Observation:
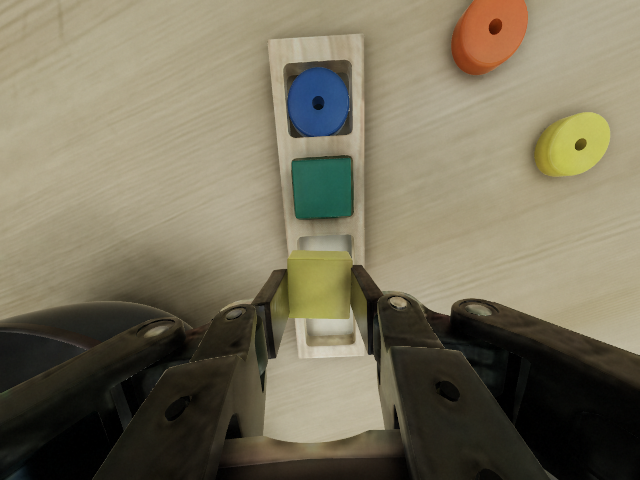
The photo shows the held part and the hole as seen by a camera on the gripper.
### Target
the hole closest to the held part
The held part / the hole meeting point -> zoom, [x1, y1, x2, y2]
[250, 200, 380, 330]
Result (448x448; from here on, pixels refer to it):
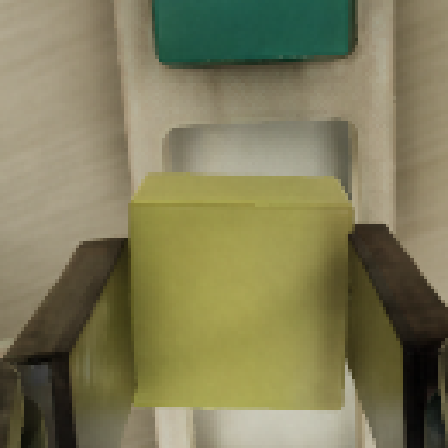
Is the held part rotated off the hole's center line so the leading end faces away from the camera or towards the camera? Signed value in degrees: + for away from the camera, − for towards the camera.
2
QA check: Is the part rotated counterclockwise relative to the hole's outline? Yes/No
No
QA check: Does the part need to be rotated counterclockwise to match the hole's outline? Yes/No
Yes
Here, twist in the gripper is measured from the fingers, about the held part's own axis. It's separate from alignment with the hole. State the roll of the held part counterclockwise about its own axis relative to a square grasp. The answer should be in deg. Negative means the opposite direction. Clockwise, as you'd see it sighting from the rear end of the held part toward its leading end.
-5
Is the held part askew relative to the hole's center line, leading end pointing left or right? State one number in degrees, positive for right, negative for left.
0
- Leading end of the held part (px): [239, 265]
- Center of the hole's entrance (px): [264, 214]
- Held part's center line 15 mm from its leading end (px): [239, 305]
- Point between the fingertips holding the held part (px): [238, 290]
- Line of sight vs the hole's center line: 20 degrees
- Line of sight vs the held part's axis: 22 degrees
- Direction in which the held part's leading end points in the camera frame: [0.00, -0.19, 0.98]
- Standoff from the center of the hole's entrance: 25.9 mm
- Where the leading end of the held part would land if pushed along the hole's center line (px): [240, 213]
